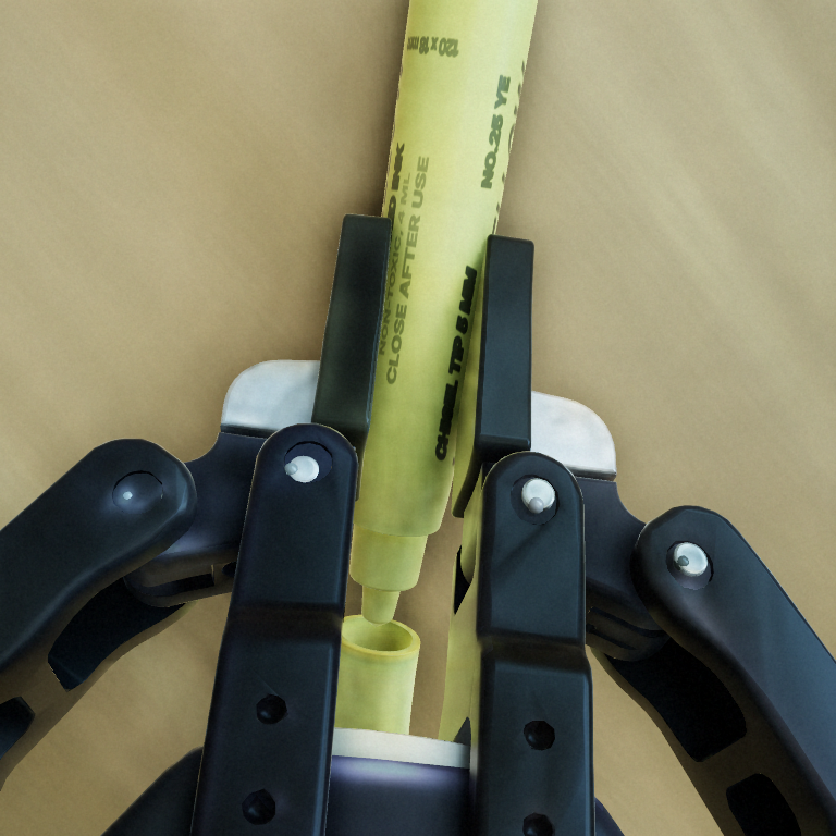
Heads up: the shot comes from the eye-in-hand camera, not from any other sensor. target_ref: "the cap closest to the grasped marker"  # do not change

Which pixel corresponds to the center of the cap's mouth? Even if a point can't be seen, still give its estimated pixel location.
(376,634)
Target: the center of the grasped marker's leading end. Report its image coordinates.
(375,627)
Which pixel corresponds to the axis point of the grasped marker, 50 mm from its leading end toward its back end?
(422,331)
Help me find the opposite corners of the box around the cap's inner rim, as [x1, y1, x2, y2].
[340, 617, 412, 651]
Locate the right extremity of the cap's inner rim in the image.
(412,640)
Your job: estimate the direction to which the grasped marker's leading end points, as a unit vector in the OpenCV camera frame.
[-0.15, 0.96, 0.23]
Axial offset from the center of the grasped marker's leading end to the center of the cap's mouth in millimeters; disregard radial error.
3 mm
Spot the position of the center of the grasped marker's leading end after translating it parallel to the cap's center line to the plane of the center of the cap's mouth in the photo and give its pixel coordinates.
(372,642)
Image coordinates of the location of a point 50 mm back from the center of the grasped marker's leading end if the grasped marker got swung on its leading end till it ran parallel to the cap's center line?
(430,331)
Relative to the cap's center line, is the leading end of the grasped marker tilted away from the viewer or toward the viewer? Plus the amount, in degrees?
Away, 1°
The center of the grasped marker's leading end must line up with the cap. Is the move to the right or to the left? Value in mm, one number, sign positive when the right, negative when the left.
0
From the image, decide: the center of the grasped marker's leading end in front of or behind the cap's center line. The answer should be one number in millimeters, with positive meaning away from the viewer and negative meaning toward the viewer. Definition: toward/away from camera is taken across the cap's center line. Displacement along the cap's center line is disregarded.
-4
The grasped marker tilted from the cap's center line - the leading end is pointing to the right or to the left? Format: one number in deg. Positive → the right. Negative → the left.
1
